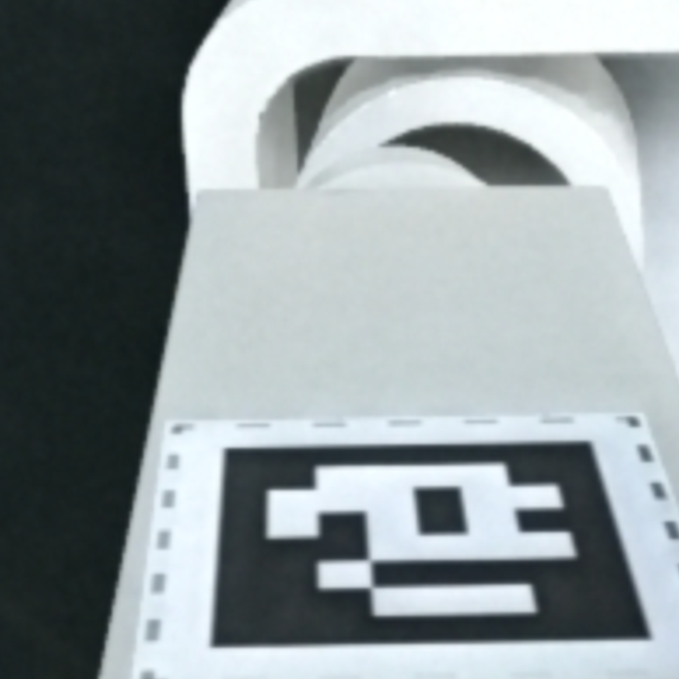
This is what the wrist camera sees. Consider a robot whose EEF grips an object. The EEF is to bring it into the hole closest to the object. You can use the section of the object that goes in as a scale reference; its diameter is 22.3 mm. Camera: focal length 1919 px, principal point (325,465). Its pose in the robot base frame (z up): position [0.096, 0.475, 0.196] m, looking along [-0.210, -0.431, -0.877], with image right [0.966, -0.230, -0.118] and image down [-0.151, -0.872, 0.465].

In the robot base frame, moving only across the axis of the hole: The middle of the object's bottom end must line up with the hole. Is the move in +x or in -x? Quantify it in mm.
+x, 4.7 mm

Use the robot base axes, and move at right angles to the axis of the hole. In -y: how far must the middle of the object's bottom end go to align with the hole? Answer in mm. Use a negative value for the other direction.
3.4

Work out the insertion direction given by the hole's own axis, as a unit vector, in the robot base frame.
[0.00, 0.00, -1.00]

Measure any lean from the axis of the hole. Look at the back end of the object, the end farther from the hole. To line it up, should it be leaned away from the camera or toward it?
Away

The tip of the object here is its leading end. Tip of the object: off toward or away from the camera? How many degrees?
Away, 2°

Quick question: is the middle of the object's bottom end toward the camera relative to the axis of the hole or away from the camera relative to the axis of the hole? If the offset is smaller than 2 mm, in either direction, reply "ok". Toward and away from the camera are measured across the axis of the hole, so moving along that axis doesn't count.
ok

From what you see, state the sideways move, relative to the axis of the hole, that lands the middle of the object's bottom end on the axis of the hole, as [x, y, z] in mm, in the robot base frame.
[4.7, -3.4, 0.0]

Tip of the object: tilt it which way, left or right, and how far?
6° to the right

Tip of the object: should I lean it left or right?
Right.

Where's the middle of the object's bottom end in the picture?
(392,251)

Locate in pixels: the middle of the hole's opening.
(457,252)

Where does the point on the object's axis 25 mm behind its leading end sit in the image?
(400,369)

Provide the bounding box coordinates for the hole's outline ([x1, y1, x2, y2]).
[326, 124, 590, 371]

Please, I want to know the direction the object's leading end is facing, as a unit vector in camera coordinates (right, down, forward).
[0.01, -0.46, 0.89]

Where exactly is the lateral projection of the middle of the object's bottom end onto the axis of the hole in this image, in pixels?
(453,278)

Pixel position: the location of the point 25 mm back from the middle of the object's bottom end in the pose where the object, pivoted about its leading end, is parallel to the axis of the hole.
(364,371)

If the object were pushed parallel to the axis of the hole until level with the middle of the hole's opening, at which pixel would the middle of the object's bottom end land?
(398,227)

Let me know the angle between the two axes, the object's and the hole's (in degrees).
6 degrees
